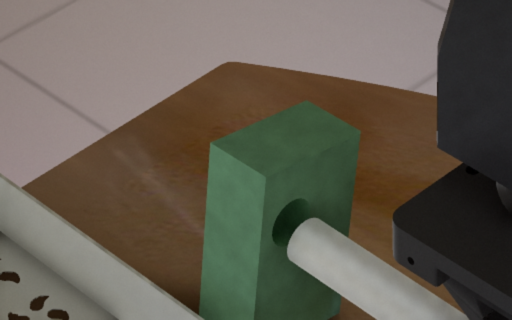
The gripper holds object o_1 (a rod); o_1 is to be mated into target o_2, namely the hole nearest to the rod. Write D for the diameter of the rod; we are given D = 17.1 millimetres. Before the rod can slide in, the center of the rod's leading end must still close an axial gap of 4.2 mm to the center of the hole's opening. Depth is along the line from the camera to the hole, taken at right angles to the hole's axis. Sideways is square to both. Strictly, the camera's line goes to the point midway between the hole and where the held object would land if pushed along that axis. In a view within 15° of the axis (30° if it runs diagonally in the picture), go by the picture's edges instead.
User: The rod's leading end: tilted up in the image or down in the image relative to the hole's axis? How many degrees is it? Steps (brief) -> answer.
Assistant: Leading end at [305, 240]
30 mm back along its center line: [369, 282]
If it were straight, that would be at [369, 281]
The difference has a component of 1.8 px down in the image
At about 3.04 px/mm, that's 1.8 / 3.04 = 0.6 mm
Its tail end leans asin(0.6 / 30) = 1° that way, so its leading end points up in the image
Final answer: Up, 1 deg
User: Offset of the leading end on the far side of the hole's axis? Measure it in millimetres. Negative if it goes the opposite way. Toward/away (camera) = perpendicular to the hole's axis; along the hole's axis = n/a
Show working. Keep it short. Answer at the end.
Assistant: Leading end at [305, 240], hole at [291, 222]
Gap along the axis ≈ 4.2 mm
Pushed straight in, it lands at [296, 234]
Its miss has a component of 10.6 px away from the camera
Scale that way ≈ 1.63 px/mm
Offset = 10.6 / 1.63 = 6.5 mm
Final answer: 6.5
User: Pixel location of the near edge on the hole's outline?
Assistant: [278, 214]
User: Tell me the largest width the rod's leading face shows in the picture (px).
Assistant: 51 px
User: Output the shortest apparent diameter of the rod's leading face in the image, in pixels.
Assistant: 27 px
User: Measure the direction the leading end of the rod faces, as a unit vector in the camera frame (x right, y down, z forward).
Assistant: [-0.69, -0.44, 0.58]
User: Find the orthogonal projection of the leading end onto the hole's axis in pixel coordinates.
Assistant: [300, 228]
